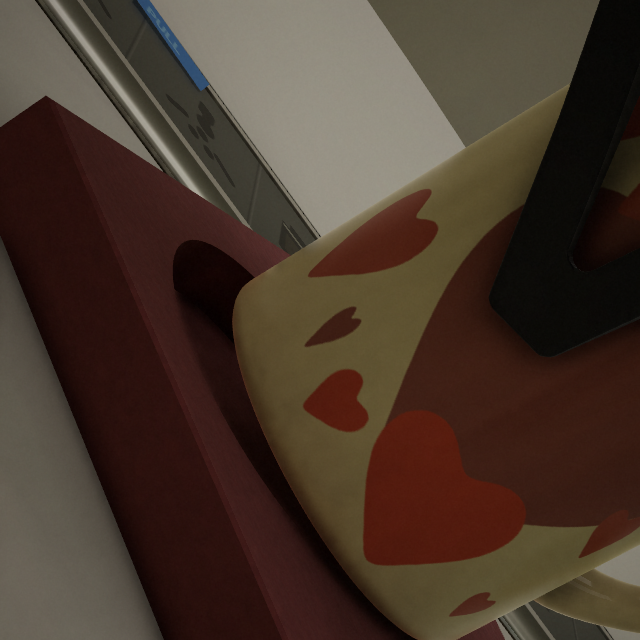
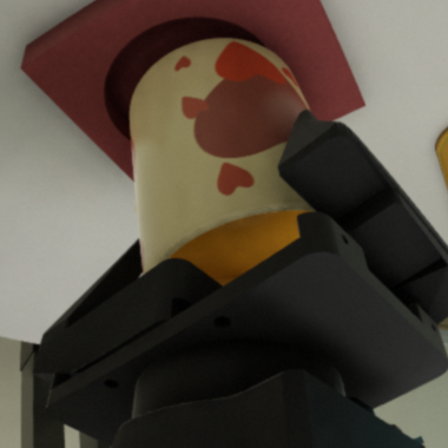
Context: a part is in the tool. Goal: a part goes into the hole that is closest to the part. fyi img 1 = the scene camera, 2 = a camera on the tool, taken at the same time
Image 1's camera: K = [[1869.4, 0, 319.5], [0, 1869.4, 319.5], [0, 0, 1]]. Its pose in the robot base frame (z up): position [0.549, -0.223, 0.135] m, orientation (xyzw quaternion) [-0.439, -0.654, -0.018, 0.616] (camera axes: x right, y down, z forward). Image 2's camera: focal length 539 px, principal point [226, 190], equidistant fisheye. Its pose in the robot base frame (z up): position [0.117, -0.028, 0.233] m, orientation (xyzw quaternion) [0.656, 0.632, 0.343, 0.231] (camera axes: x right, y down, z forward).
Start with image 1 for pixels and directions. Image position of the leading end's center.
[339, 466]
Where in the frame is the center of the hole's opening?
[297, 416]
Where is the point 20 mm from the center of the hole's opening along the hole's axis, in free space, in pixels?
[381, 363]
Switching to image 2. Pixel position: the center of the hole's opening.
[191, 93]
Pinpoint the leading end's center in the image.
[213, 106]
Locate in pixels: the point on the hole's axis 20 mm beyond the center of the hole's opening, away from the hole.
[196, 120]
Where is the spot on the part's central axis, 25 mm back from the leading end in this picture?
[223, 142]
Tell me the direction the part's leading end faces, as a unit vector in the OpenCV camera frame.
[-0.19, -0.74, 0.65]
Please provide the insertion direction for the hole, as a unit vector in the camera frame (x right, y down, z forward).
[-0.16, -0.74, 0.66]
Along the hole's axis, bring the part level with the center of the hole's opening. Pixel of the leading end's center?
[213, 104]
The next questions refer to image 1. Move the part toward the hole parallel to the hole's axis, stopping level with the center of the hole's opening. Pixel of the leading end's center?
[331, 471]
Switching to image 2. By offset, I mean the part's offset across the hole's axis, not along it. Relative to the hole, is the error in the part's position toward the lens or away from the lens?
Away from the lens
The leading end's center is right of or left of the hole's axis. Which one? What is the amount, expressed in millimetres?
8.8 mm right
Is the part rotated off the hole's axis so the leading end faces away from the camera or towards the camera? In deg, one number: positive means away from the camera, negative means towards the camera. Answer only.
-1
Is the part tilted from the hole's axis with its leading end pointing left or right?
Left
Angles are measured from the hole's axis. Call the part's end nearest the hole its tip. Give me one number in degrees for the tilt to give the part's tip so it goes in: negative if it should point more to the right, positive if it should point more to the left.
-2°
